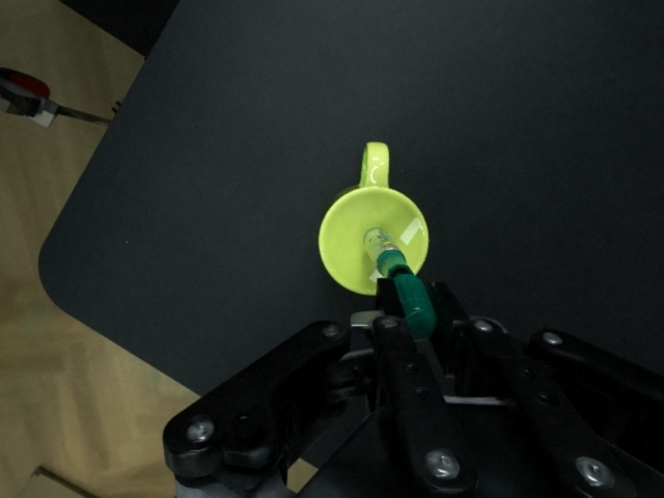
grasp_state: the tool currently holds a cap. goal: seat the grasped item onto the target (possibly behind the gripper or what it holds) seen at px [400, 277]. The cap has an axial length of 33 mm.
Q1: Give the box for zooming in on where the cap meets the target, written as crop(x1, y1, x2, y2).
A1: crop(340, 250, 450, 360)
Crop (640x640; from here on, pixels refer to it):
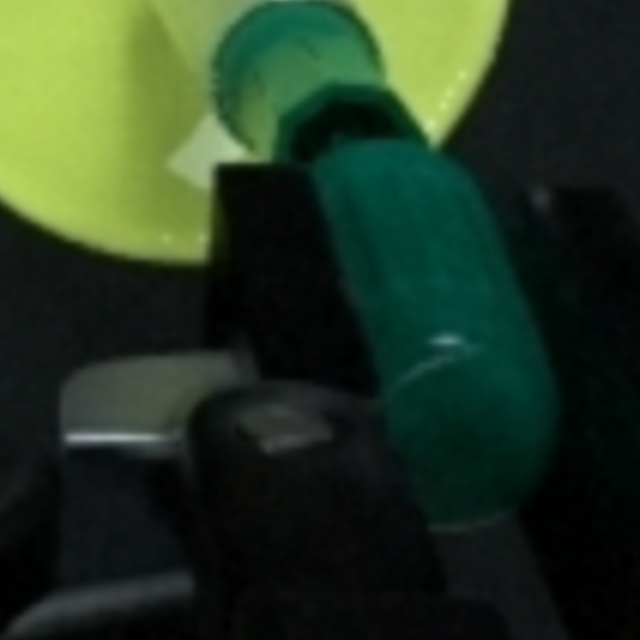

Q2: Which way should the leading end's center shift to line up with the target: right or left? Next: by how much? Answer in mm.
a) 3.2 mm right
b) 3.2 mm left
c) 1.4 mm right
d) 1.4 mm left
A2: d

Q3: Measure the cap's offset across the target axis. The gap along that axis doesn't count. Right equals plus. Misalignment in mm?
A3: 1.4 mm

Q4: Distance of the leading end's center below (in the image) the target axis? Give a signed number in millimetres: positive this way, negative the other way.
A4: 5.0

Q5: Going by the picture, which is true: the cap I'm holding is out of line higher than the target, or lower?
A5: lower

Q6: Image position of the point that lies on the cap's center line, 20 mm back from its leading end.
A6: [419, 355]

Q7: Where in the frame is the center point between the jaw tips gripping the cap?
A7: [390, 307]

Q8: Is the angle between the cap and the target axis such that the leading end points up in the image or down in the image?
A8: Up

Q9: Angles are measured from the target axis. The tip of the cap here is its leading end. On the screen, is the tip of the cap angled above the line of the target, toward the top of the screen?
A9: Yes

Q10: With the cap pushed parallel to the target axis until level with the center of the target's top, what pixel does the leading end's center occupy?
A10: [365, 220]

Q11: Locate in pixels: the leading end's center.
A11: [378, 242]

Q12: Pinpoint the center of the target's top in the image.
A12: [349, 159]
